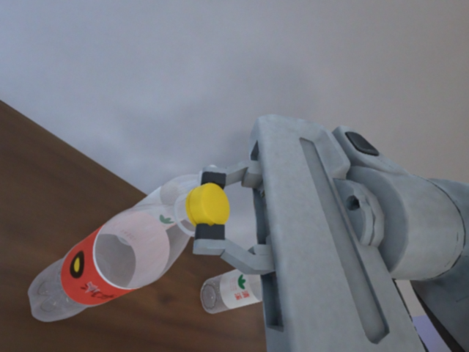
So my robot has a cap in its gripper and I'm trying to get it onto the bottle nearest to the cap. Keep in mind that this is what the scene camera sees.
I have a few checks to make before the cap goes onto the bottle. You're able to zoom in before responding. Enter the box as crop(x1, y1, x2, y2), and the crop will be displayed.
crop(130, 170, 230, 270)
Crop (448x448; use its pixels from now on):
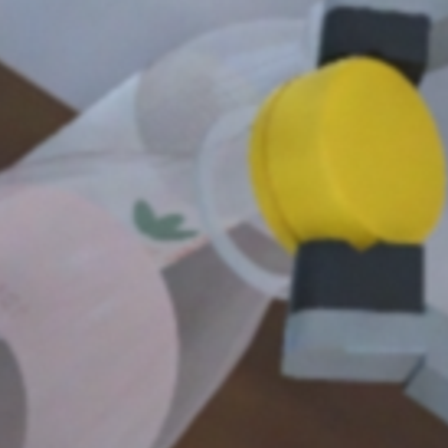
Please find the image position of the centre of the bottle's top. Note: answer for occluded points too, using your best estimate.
(284, 194)
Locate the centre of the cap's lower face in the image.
(322, 172)
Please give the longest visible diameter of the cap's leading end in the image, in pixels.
197 px
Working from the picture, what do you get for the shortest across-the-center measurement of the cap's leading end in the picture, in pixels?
131 px
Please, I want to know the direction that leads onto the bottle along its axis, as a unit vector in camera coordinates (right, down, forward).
[-0.79, 0.49, 0.37]
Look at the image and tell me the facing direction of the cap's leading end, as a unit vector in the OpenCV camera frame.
[-0.82, 0.35, 0.46]
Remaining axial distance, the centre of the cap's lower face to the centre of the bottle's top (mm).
8.8 mm
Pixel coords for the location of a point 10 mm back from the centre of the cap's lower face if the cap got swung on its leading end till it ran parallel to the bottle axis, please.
(369, 145)
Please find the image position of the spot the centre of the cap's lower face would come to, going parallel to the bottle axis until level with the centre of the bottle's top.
(284, 195)
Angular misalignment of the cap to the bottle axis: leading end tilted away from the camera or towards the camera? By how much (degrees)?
away, 5 deg
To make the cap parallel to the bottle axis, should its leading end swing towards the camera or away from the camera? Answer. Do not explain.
towards
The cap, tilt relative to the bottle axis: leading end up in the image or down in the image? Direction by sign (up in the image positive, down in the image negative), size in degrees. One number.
8
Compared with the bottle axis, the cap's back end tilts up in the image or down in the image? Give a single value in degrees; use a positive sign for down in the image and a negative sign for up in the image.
8
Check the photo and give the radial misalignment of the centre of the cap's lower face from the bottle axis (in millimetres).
0.1 mm
